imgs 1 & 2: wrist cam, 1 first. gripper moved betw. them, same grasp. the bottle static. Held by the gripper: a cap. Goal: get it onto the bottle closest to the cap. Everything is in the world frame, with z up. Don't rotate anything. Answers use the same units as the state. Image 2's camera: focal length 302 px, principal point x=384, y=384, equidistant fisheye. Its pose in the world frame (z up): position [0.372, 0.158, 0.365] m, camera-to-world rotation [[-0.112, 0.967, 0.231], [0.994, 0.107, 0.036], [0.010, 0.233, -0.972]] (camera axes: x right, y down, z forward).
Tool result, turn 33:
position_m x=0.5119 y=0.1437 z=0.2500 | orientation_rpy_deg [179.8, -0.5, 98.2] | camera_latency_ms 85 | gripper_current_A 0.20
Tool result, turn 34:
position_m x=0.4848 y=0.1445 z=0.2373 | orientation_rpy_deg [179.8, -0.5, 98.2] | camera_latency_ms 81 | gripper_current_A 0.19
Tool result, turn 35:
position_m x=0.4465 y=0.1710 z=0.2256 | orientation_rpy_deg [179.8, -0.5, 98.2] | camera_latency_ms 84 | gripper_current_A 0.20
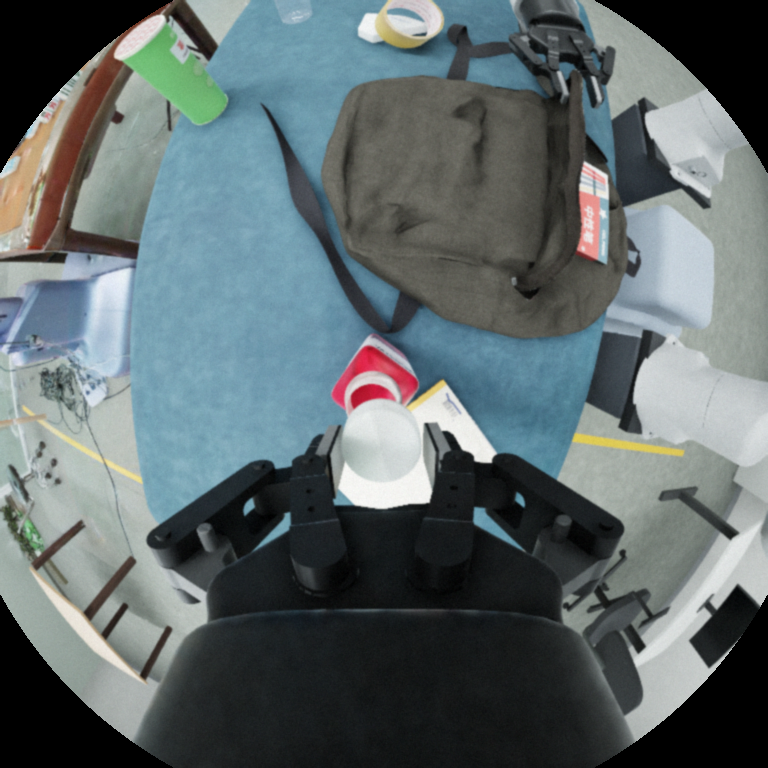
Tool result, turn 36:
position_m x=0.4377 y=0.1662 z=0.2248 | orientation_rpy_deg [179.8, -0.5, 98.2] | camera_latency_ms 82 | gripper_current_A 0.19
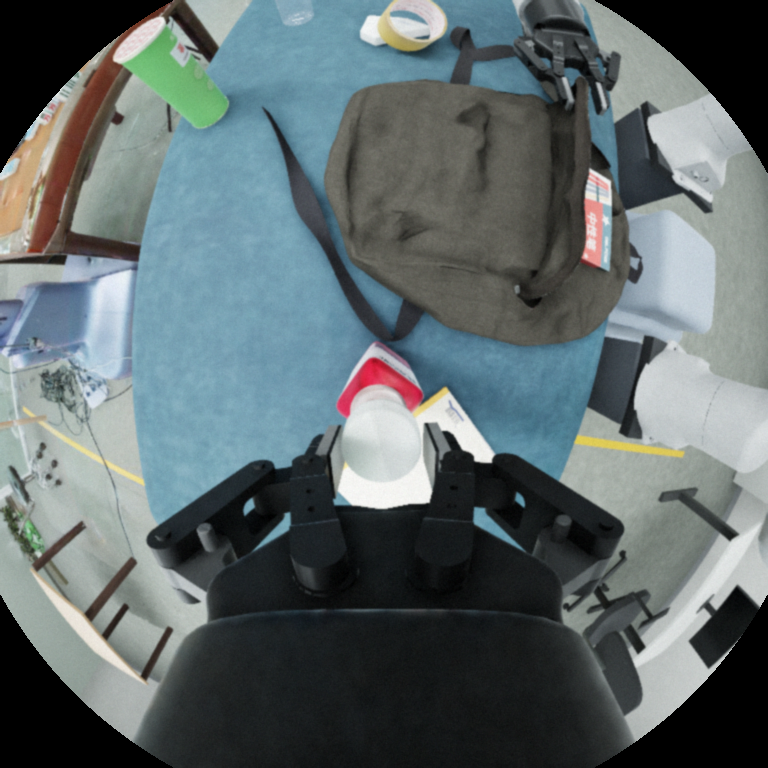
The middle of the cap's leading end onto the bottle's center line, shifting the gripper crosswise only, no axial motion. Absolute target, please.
x=0.4425 y=0.1646 z=0.2248
